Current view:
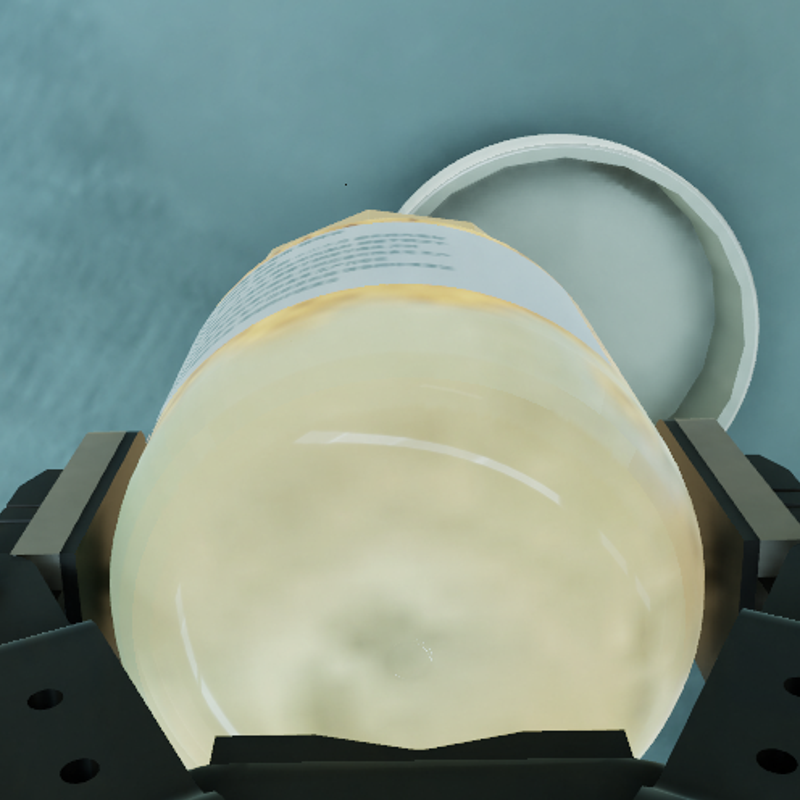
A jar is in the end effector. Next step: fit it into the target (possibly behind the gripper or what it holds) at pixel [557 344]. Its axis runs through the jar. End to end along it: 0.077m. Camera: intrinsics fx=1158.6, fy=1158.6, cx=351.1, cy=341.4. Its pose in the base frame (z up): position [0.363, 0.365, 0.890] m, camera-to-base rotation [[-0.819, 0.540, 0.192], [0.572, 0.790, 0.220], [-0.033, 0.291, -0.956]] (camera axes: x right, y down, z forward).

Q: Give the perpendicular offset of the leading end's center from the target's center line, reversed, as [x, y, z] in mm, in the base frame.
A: [-26.4, 11.9, 0.0]
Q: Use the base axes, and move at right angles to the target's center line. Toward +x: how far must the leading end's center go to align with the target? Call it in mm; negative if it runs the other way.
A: -26.4
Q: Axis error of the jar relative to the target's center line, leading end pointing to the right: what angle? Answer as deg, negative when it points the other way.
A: -1
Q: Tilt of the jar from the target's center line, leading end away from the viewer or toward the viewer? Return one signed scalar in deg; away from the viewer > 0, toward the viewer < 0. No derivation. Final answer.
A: -1
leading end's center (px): [393, 396]
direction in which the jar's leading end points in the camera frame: [0.01, -0.30, 0.95]
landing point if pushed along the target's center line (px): [393, 371]
